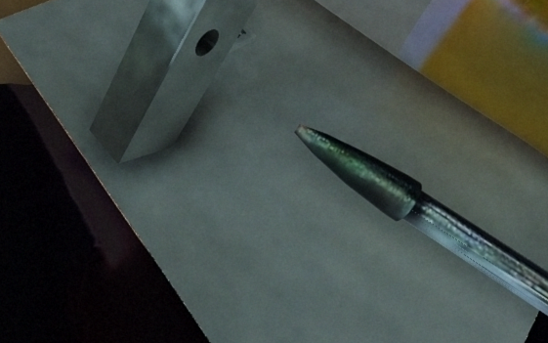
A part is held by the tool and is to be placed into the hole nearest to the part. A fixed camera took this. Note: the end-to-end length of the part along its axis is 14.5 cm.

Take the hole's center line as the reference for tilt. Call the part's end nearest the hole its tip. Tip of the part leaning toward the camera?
Yes
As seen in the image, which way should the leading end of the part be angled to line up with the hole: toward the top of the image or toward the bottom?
top
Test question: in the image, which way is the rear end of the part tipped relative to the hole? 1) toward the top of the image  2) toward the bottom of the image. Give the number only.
1
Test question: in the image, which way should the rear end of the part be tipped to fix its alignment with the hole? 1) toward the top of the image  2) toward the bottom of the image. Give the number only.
2
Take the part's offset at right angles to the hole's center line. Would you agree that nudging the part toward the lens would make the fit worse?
No
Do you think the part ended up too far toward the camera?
No
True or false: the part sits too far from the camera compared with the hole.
True
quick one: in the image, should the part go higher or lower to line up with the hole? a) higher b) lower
a
